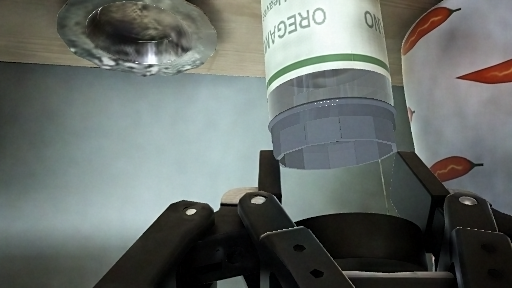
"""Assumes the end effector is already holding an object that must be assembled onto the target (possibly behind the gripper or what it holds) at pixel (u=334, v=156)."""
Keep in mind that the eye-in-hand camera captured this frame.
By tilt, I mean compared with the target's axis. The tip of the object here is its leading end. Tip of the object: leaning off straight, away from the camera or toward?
Away
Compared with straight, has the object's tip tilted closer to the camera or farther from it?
Farther from the camera.
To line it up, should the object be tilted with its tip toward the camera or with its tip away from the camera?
Tilt it 15° with its tip toward the camera.
